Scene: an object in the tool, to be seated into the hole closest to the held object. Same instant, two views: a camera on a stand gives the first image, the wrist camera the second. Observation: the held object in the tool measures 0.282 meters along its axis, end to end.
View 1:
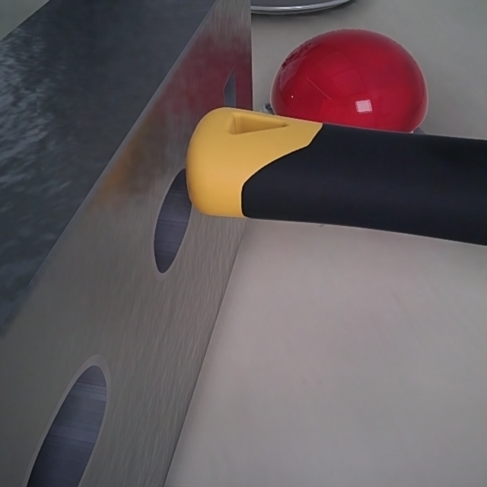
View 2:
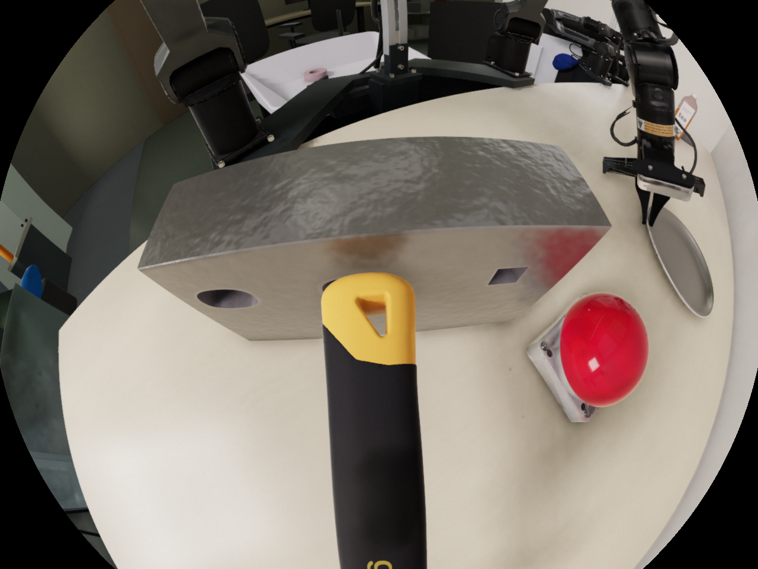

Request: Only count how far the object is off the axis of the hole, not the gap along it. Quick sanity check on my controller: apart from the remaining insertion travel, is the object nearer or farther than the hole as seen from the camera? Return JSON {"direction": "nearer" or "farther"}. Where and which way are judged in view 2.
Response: {"direction": "nearer"}
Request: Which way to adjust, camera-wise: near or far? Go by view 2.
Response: Far.
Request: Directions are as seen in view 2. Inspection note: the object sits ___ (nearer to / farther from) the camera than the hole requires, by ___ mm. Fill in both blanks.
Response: Nearer to, 21 mm
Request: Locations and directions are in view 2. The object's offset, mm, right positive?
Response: 3 mm
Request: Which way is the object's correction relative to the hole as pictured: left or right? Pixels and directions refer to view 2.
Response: Left
